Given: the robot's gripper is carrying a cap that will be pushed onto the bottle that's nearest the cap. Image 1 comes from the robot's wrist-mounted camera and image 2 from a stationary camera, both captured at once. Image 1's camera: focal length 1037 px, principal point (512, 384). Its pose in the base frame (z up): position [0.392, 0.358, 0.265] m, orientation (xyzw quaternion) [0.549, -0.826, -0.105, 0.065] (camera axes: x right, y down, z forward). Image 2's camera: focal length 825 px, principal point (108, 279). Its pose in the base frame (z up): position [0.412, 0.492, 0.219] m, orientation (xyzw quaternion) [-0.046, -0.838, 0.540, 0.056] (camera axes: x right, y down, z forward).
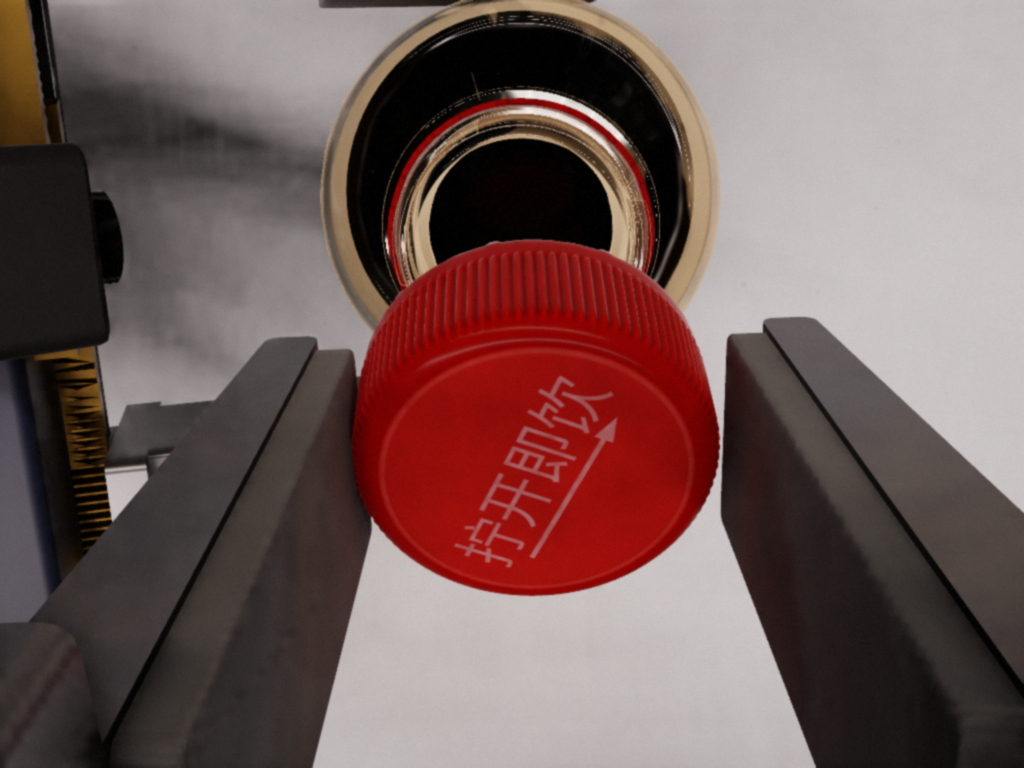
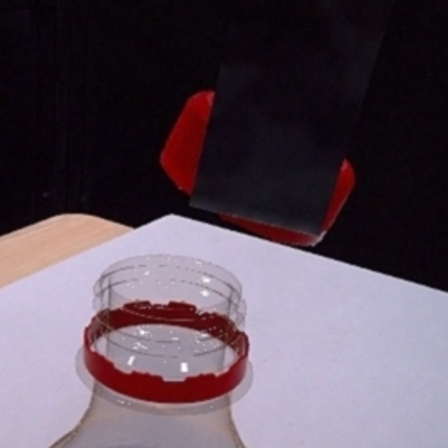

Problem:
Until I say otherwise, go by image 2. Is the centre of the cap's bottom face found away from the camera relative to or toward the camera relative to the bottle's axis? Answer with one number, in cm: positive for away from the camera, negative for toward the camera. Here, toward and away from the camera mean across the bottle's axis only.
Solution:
-0.03

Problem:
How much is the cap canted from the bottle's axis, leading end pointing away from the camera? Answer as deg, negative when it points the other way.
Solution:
1.3

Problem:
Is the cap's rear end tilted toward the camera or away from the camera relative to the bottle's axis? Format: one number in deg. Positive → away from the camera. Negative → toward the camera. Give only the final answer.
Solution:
-1.3

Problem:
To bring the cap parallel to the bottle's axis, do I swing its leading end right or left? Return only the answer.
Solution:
right

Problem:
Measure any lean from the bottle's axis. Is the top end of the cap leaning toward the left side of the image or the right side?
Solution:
Right side

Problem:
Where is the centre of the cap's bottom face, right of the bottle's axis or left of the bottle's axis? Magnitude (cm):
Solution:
1.04 cm right

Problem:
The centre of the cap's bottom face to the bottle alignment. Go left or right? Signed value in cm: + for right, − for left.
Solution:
-1.04
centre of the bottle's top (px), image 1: (521, 247)
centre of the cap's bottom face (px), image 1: (531, 386)
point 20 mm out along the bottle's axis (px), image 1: (521, 276)
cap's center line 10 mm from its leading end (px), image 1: (535, 458)
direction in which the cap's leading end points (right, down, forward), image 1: [-0.01, -0.58, 0.81]
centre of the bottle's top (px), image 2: (170, 281)
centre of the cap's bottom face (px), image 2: (240, 196)
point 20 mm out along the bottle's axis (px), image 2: (179, 171)
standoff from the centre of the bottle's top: 1.67 cm
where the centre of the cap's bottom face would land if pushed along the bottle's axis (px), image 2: (229, 287)
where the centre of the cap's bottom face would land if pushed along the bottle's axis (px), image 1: (530, 346)
